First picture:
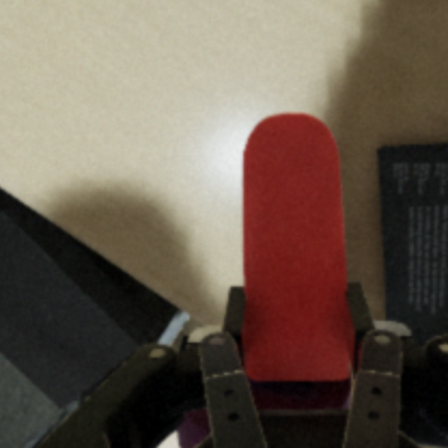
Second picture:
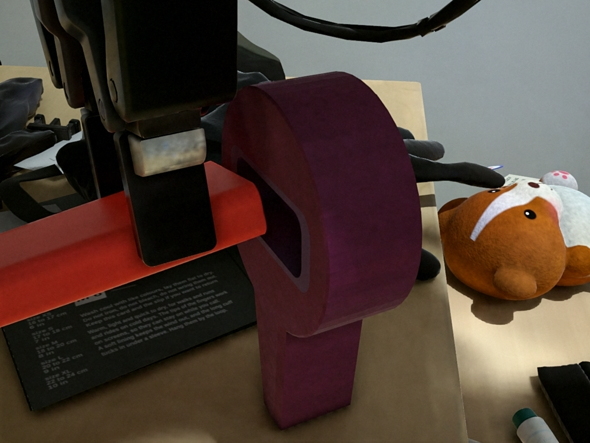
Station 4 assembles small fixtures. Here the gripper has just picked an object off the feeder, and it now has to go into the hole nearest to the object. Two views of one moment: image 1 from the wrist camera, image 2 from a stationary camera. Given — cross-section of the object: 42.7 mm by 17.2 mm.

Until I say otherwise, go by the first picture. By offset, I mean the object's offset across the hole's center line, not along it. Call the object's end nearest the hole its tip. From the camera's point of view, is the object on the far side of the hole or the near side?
The near side
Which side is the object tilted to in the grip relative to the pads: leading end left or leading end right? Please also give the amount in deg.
0°
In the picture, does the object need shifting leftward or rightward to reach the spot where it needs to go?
It needs shifting leftward.
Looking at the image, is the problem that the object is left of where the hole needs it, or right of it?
It's right of it.
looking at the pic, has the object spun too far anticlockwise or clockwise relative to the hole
anticlockwise
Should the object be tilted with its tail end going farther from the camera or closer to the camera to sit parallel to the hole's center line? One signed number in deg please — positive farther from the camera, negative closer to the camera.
-6
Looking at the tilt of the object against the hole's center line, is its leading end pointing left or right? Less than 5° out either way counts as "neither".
neither
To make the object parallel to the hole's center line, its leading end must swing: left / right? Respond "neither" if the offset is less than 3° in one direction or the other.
neither
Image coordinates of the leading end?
[297, 369]
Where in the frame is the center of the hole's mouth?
[260, 370]
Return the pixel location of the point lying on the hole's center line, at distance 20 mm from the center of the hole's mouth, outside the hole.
[258, 332]
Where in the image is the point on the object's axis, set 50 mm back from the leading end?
[294, 260]
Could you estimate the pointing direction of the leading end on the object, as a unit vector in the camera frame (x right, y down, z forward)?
[0.06, 0.94, 0.32]
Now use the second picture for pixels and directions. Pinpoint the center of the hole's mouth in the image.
[266, 214]
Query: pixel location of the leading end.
[236, 195]
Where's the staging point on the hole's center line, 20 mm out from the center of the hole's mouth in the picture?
[205, 229]
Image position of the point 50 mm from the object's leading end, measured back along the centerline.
[85, 246]
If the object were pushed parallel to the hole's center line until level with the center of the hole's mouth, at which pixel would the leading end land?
[246, 192]
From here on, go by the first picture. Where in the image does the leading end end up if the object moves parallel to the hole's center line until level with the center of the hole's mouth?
[297, 375]
